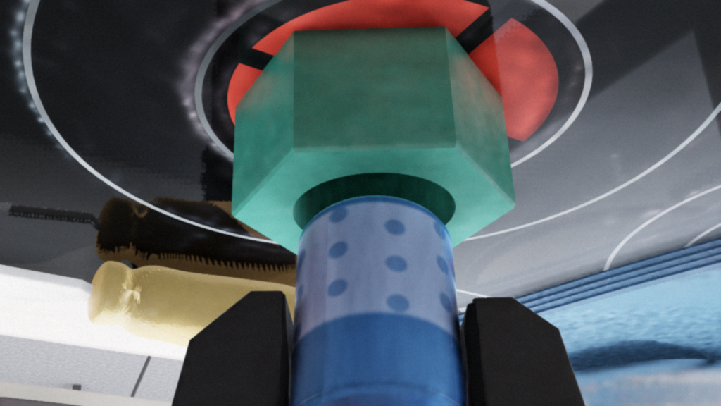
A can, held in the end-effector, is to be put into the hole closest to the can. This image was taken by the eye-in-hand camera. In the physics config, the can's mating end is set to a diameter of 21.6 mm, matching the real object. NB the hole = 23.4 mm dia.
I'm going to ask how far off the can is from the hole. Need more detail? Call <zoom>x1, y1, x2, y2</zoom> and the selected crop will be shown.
<zoom>210, 66, 550, 406</zoom>
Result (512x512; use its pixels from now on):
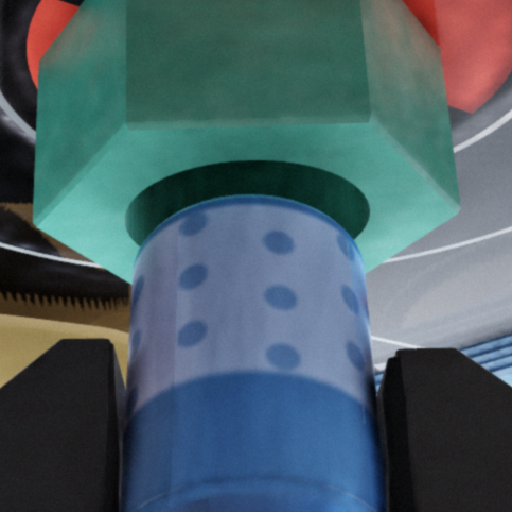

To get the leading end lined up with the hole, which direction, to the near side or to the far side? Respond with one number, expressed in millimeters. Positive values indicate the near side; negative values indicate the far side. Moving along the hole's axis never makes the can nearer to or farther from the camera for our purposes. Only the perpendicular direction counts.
0.1

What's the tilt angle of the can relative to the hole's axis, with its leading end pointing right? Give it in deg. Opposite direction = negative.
1

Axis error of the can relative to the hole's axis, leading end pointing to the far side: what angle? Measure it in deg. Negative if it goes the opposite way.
16

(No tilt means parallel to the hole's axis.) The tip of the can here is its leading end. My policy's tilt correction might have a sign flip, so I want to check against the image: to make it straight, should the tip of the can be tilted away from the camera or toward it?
The tip should be tilted toward the camera.
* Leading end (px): (248, 268)
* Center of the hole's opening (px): (247, 220)
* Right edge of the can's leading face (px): (363, 265)
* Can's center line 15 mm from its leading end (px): (250, 401)
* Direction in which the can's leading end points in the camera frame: [0.00, -0.73, 0.68]
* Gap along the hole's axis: 5.0 mm
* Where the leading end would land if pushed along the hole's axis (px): (246, 221)
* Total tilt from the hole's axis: 16°
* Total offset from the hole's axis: 0.2 mm
